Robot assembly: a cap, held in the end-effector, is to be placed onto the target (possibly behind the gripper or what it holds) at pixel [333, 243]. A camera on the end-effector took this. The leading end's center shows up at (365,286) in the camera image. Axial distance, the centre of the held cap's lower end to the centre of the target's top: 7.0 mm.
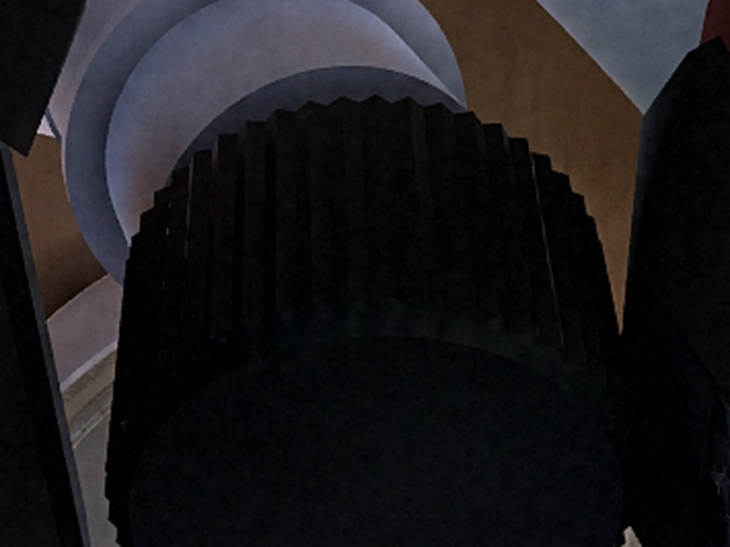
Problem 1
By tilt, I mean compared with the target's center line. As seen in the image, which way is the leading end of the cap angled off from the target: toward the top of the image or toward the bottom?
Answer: top
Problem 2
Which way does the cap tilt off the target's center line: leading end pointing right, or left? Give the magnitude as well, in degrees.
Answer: right, 13.7°
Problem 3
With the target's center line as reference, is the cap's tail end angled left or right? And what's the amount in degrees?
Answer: left, 13.7°
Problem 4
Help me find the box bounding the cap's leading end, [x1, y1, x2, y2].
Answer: [126, 95, 603, 450]
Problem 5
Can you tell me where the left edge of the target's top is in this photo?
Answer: (145,266)
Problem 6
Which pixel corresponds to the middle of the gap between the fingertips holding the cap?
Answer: (359,155)
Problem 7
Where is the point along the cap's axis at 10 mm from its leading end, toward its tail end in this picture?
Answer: (370,396)
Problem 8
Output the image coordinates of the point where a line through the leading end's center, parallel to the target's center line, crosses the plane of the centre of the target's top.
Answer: (336,242)
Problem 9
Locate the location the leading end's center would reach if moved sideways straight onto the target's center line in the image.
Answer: (361,287)
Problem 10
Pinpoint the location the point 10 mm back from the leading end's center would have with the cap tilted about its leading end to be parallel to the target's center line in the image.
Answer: (411,357)
